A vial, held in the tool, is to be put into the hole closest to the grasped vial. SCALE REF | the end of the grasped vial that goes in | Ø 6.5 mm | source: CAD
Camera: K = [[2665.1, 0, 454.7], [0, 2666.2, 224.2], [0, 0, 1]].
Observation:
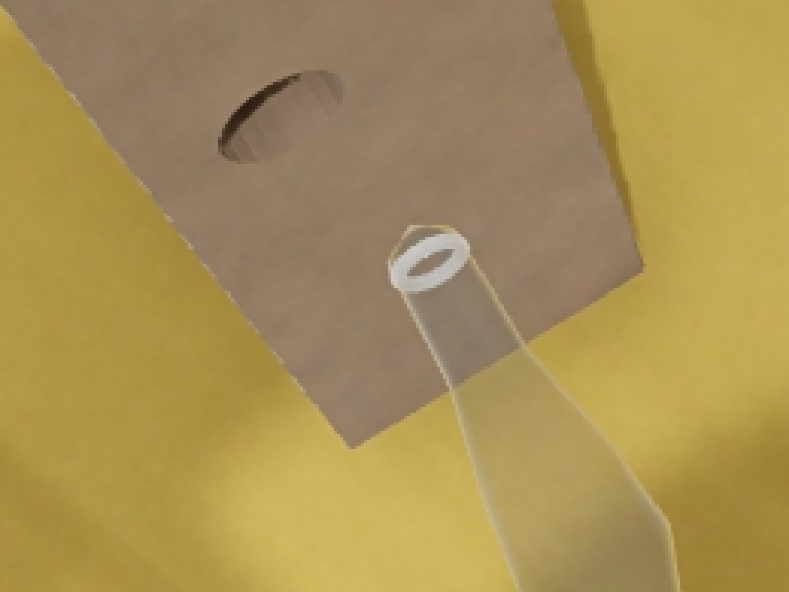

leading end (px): (409, 225)
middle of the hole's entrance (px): (282, 117)
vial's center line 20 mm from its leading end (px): (556, 491)
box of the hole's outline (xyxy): [218, 70, 344, 162]
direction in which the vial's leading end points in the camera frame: [-0.44, -0.77, 0.46]
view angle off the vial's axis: 62°
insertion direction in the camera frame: [-0.49, -0.77, 0.41]
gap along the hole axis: 9.7 mm
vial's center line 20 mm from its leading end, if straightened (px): (572, 489)
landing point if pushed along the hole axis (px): (335, 106)
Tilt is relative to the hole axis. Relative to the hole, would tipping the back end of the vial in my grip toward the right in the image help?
Yes
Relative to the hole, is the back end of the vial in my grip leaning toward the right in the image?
No
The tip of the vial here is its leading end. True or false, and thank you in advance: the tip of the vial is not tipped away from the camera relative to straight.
False
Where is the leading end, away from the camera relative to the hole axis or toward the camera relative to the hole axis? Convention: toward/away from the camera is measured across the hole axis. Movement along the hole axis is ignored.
away
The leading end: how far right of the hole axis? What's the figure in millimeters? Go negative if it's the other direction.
+3.2
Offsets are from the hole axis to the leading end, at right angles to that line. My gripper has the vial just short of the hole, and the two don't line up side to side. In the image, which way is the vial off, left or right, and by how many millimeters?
Right, 3.2 mm
